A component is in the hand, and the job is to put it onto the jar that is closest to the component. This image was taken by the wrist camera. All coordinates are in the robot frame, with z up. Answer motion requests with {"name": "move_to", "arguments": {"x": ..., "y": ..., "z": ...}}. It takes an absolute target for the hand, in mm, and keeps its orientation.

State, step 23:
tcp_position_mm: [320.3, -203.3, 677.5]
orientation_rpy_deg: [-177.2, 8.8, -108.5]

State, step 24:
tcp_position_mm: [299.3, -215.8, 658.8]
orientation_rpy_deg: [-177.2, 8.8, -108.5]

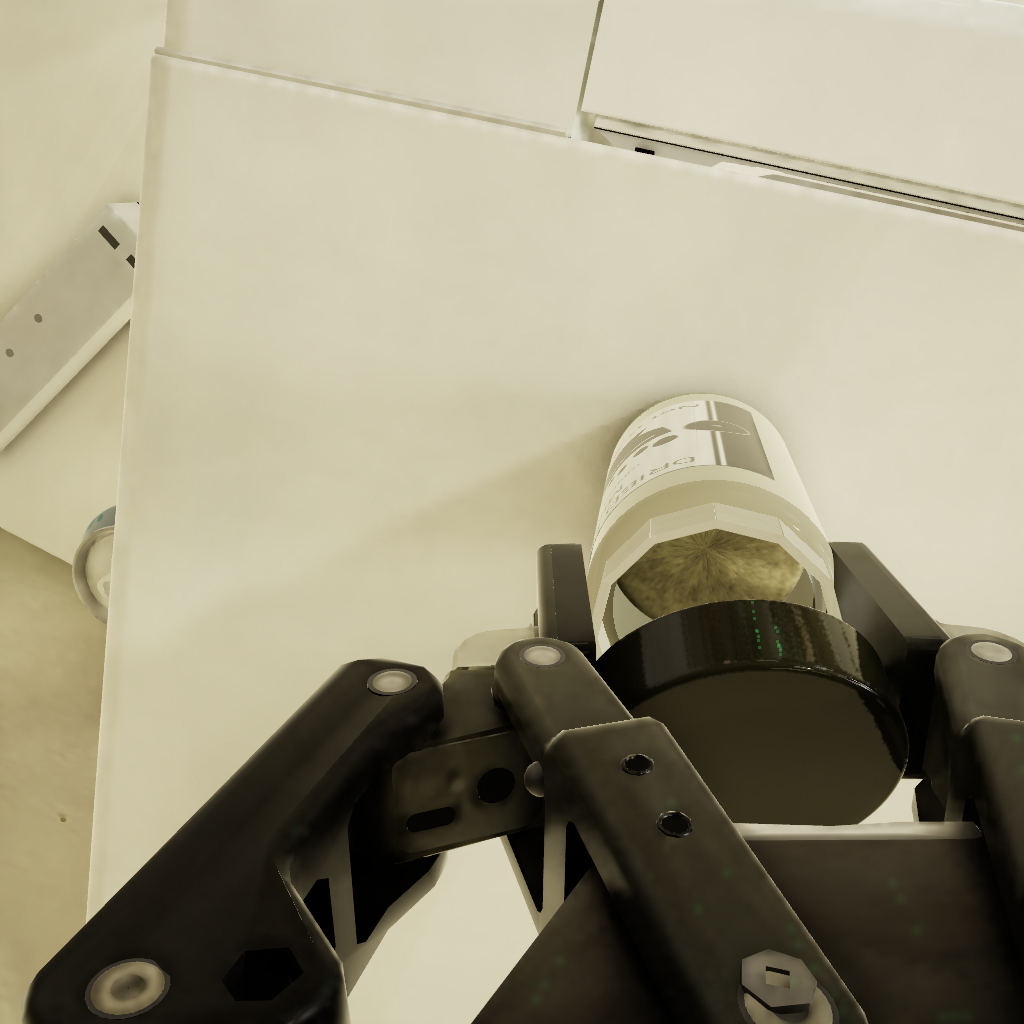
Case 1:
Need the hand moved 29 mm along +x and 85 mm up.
{"name": "move_to", "arguments": {"x": 328.3, "y": -215.8, "z": 743.8}}
